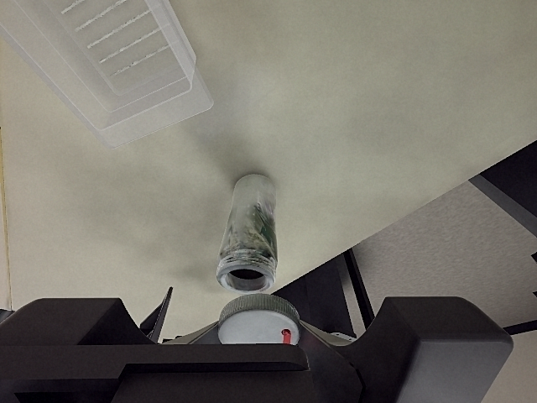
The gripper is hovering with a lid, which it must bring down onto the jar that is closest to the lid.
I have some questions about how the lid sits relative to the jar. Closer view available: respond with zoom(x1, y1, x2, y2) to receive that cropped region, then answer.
zoom(180, 230, 350, 400)
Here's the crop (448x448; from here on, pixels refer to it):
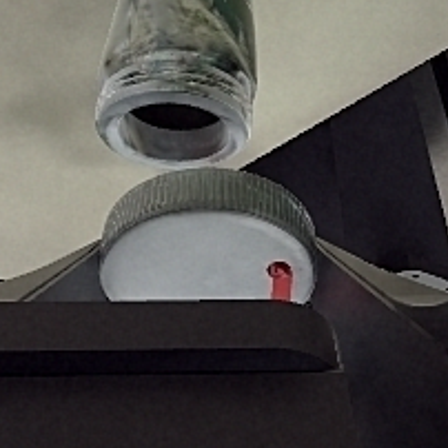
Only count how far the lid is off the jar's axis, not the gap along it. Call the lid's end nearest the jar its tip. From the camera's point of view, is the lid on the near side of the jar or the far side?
The near side.
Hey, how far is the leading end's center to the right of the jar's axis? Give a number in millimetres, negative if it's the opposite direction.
11.9
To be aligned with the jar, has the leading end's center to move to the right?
No
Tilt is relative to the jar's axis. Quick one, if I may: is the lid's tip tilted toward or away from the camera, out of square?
Away
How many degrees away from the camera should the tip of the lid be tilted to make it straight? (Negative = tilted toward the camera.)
-13°
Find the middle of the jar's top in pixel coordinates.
(173, 134)
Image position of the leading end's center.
(209, 236)
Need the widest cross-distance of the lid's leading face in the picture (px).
210 px
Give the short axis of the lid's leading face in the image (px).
132 px
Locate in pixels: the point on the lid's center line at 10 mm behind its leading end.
(208, 277)
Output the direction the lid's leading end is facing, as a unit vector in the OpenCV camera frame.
[0.00, -0.46, 0.89]
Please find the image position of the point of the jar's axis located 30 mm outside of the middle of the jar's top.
(160, 246)
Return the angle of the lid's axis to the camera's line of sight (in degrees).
57°
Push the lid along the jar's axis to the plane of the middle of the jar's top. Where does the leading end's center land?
(214, 132)
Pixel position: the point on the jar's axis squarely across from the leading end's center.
(161, 237)
